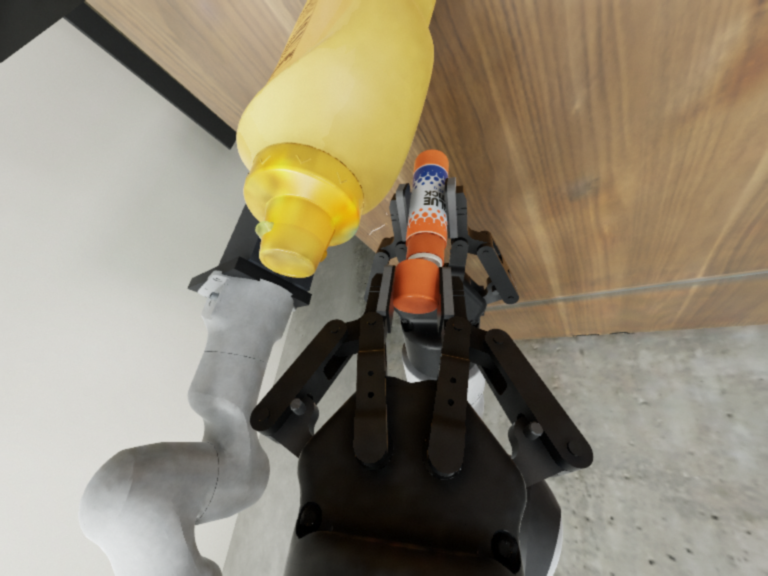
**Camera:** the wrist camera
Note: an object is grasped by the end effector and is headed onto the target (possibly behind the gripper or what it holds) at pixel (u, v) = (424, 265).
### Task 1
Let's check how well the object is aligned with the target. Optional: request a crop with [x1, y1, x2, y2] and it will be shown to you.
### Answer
[360, 230, 460, 330]
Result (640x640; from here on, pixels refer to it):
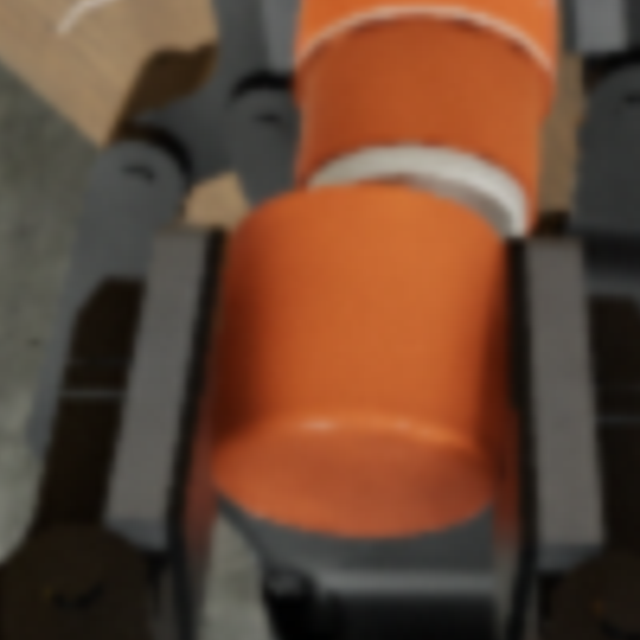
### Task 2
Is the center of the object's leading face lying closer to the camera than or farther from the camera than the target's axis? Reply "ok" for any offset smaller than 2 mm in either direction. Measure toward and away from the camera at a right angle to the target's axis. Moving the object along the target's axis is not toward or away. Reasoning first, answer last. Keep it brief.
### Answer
Leading end at (365, 257), target at (413, 230)
Gap along the axis ≈ 6.2 mm
Pushed straight on, it lands at (369, 203)
Its miss has a component of 24.4 px closer to the camera
Scale that way ≈ 5.2 px/mm
Offset = 24.4 / 5.2 = 4.7 mm
=> Closer
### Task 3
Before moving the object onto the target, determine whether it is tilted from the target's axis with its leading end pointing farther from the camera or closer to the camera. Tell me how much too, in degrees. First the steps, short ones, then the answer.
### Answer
If it were straight, the object would be seen about 60° from end-on
It's seen about 60° from end-on
Its back end leans 60 - 60 = 0°
=> 0°
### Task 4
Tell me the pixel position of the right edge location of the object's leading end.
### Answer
(506, 263)
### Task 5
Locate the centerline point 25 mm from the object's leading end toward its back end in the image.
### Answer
(352, 491)
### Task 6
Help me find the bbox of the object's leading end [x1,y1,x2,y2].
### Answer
[227, 182, 507, 322]
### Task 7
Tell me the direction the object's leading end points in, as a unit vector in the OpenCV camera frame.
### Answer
[0.10, -0.89, 0.43]
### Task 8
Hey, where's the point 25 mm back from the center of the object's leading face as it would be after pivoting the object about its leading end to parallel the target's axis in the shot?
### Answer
(349, 490)
